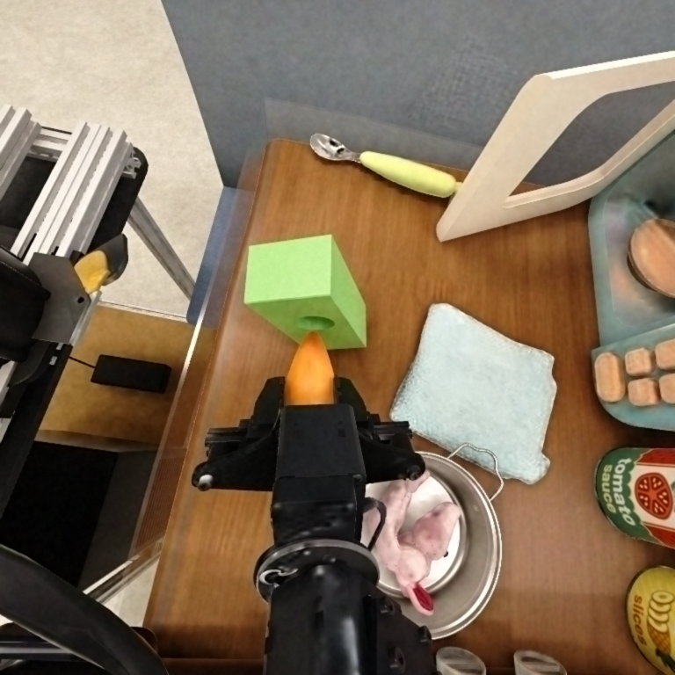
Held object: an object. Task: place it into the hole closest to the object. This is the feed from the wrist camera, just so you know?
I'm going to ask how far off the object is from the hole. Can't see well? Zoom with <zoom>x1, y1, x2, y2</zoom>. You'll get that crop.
<zoom>230, 290, 390, 450</zoom>
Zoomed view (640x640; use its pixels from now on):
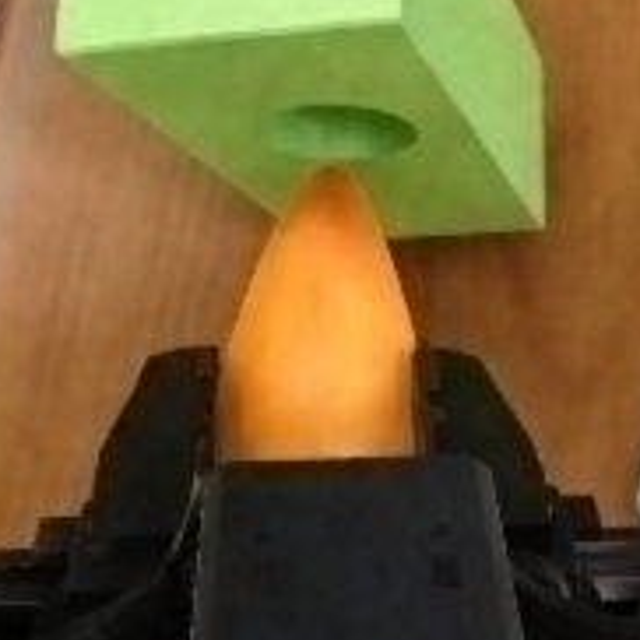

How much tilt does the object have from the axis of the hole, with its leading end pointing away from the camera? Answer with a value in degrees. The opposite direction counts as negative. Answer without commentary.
-1

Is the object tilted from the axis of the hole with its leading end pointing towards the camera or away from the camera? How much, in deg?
towards, 1°

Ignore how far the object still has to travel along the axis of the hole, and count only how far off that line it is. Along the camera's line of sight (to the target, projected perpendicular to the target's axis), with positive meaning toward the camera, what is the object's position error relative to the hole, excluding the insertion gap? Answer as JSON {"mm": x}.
{"mm": -7.5}
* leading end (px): [331, 165]
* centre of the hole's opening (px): [335, 133]
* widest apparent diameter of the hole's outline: 166 px
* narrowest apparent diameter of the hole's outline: 54 px
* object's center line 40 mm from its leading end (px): [320, 425]
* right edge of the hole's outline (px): [418, 136]
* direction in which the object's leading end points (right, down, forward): [0.02, -0.96, 0.27]
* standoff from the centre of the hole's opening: 2.7 mm
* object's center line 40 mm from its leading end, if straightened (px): [323, 424]
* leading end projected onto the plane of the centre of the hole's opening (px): [331, 149]
